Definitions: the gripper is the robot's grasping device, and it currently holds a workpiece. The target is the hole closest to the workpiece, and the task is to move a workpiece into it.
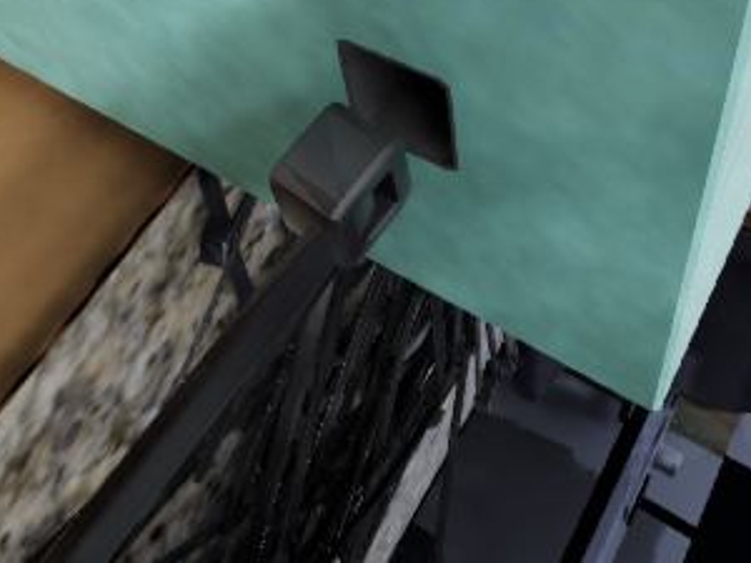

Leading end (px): (379, 140)
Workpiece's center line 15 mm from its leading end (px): (225, 341)
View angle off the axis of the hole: 63 deg
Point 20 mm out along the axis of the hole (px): (210, 385)
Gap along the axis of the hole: 3 mm
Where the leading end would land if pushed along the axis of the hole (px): (400, 108)
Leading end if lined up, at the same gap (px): (376, 138)
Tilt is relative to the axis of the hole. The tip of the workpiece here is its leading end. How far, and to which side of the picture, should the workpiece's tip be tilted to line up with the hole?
3° to the left
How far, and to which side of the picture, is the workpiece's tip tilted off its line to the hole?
3° to the right
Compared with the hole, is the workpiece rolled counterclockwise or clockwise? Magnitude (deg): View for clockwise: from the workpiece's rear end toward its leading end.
1 deg clockwise
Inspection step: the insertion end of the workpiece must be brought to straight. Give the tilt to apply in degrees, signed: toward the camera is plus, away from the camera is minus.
-3°
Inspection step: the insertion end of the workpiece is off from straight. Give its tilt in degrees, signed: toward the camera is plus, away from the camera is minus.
3°
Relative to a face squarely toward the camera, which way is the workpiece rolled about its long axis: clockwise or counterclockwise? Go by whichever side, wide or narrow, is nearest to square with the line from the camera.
Counterclockwise
